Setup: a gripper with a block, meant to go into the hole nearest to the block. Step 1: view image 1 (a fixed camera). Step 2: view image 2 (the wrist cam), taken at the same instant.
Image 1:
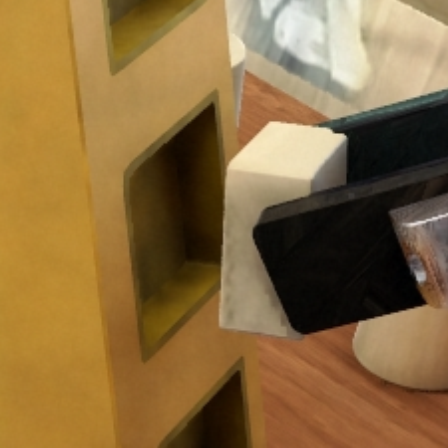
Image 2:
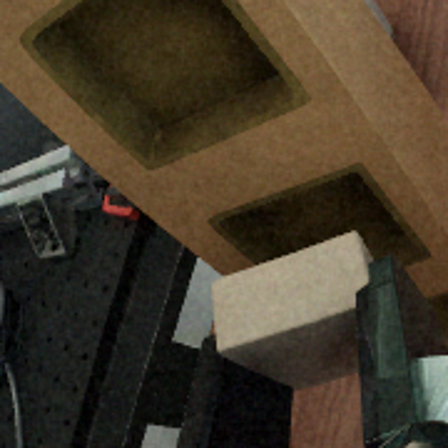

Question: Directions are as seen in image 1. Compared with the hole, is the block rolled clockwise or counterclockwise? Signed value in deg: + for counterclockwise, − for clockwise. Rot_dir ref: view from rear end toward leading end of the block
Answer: -10

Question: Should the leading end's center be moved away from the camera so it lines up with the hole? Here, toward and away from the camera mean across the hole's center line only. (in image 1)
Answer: Yes

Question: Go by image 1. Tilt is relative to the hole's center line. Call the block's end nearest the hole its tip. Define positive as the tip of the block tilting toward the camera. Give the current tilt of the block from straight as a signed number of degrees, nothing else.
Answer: 12

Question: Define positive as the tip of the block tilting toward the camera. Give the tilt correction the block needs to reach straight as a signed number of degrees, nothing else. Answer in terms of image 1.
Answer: -12

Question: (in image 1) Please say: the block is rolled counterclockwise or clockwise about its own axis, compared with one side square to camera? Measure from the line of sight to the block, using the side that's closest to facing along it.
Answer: Counterclockwise

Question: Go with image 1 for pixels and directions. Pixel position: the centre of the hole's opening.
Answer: (180, 224)

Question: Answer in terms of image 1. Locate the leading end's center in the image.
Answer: (243, 223)

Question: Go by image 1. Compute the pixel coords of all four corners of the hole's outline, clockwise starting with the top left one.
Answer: (126, 176), (214, 100), (230, 268), (146, 352)

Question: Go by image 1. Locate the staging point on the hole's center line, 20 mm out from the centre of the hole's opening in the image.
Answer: (285, 237)

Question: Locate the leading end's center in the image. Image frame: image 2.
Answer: (307, 290)

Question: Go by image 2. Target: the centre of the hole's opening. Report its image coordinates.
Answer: (322, 241)

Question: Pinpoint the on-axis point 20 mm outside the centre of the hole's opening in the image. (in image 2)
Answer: (319, 324)

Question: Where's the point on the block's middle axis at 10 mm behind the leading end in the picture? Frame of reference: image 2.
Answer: (316, 334)

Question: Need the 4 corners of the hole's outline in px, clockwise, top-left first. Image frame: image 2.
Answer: (213, 221), (356, 171), (423, 256), (296, 292)

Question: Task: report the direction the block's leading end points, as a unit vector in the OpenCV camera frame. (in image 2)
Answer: [-0.16, -0.64, 0.75]

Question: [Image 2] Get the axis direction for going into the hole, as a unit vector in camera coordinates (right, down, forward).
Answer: [0.04, -0.67, 0.75]

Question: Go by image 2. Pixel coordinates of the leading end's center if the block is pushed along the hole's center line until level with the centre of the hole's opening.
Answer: (310, 237)

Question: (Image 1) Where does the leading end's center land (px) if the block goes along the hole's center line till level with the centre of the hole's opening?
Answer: (175, 214)
